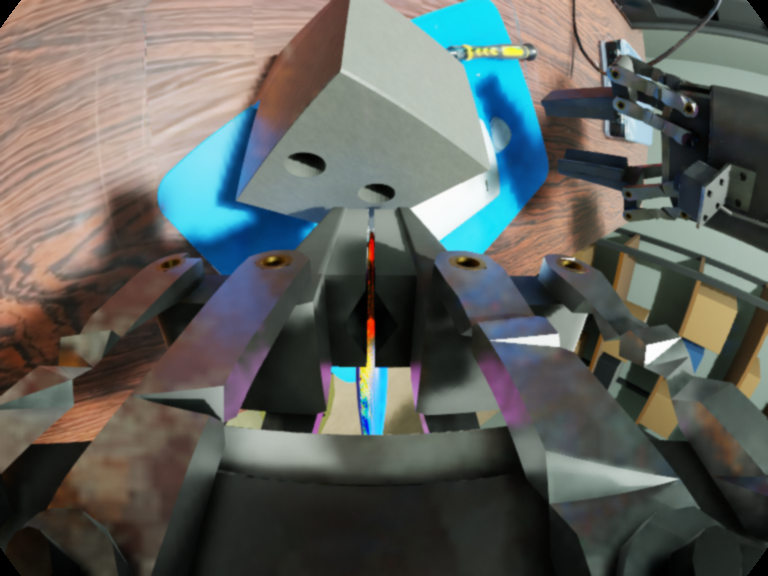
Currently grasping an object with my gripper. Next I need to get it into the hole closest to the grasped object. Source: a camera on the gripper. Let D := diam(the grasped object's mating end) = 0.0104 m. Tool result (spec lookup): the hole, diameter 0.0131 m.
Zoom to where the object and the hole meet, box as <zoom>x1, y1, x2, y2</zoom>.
<zoom>260, 170, 450, 360</zoom>
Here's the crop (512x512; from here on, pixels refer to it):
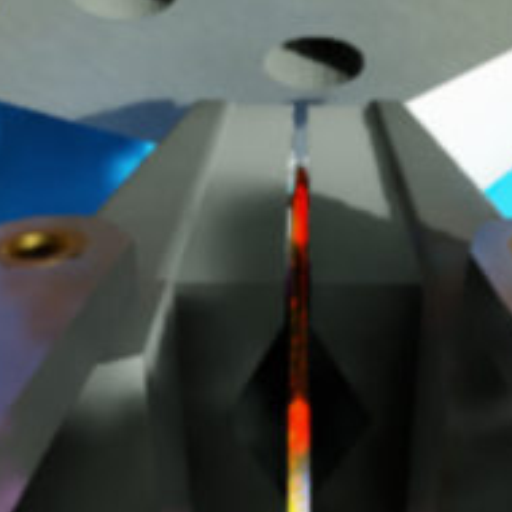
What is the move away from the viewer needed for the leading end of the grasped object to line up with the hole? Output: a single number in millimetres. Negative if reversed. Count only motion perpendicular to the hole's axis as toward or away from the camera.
-1
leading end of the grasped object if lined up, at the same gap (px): (315, 164)
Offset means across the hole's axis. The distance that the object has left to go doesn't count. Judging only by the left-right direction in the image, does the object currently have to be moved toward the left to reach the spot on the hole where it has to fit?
No
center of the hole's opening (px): (314, 64)
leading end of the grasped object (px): (301, 166)
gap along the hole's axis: 15 mm
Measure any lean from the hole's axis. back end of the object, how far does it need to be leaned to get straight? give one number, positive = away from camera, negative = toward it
-19°
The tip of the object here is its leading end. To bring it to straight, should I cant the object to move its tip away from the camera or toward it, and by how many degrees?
Tip away from the camera, 19°
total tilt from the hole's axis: 19°
